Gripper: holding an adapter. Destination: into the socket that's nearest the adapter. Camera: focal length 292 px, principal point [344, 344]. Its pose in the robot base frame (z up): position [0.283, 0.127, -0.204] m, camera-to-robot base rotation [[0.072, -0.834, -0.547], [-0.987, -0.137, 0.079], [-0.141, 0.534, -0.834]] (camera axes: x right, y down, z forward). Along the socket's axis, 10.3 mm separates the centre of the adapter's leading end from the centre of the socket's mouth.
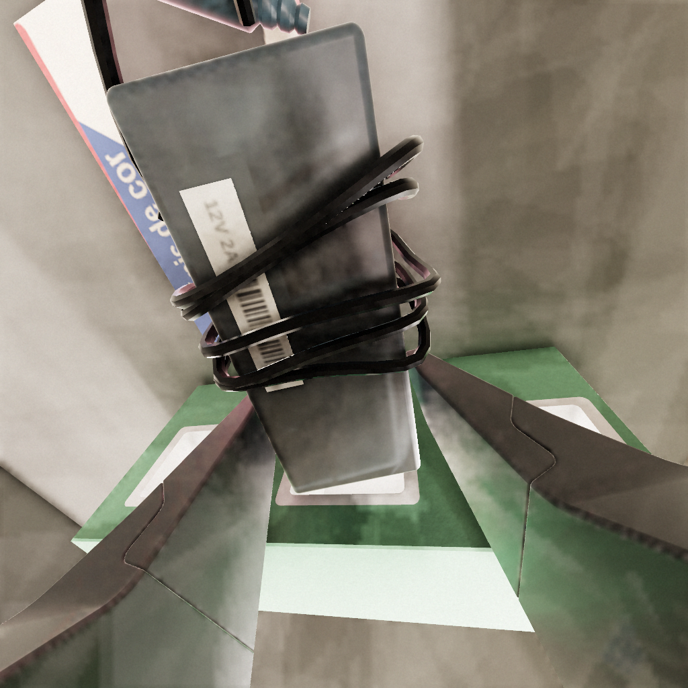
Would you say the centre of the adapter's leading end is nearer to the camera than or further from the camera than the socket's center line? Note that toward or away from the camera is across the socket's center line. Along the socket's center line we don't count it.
nearer
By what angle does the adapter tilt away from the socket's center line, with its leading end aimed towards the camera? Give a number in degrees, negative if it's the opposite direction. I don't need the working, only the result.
1
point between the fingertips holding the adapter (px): [332, 385]
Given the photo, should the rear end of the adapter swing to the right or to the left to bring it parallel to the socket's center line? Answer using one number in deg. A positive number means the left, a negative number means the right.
1
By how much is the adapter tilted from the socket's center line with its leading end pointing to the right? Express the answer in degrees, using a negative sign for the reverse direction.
-1
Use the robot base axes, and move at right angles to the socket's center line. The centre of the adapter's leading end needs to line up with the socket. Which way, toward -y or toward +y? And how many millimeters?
+y, 3.9 mm
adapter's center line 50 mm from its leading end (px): [312, 302]
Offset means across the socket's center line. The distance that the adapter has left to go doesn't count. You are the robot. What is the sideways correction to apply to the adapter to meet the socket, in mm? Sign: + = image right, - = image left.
-2.2 mm
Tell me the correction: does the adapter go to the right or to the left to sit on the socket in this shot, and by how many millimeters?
To the left, 2.2 millimeters
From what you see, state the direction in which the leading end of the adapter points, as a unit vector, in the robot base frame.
[-0.96, -0.29, 0.02]
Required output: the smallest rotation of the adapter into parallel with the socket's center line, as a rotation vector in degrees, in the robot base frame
[0, -1, 0]
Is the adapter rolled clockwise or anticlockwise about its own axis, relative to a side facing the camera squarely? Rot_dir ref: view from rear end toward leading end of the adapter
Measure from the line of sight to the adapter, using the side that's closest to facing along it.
clockwise
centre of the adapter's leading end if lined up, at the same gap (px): [342, 432]
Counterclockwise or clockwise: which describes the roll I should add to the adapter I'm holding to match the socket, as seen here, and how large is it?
Clockwise, 11°.
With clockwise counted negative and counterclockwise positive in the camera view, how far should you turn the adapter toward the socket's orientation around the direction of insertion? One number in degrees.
-11°
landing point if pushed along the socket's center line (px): [359, 463]
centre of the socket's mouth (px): [349, 452]
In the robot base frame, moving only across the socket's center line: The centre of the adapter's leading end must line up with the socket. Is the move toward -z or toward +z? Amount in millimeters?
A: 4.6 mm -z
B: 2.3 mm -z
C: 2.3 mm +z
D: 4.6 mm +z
A
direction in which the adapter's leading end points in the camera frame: [0.21, 0.85, 0.48]
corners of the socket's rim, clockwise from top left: [309, 423], [400, 416], [404, 493], [288, 494]
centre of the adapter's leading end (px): [352, 443]
